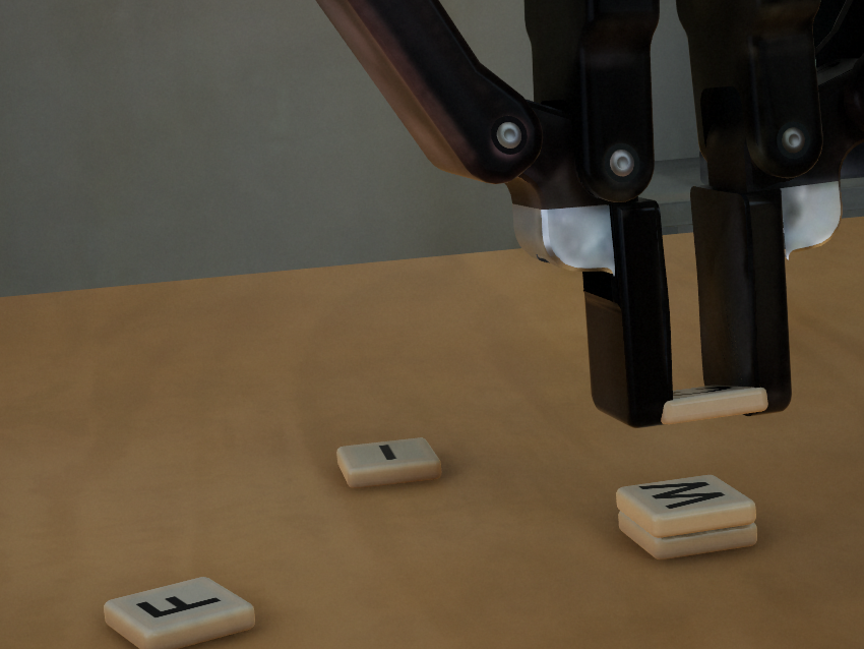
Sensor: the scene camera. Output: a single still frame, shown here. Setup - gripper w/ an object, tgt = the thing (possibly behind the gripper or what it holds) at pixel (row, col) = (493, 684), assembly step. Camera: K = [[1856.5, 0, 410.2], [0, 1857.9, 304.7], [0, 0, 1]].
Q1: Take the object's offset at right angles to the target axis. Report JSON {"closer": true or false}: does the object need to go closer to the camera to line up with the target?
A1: {"closer": true}
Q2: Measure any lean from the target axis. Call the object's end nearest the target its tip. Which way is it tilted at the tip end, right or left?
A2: right
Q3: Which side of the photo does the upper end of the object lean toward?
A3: The left.
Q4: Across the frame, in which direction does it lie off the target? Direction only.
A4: right
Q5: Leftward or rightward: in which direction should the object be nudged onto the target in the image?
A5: Leftward
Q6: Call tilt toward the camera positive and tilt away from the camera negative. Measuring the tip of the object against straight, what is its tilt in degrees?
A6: +10°
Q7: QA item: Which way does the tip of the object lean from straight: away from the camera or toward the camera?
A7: The tip leans 10° toward the camera.
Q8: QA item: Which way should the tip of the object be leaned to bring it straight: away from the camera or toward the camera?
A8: The tip should be leaned 10° away from the camera.
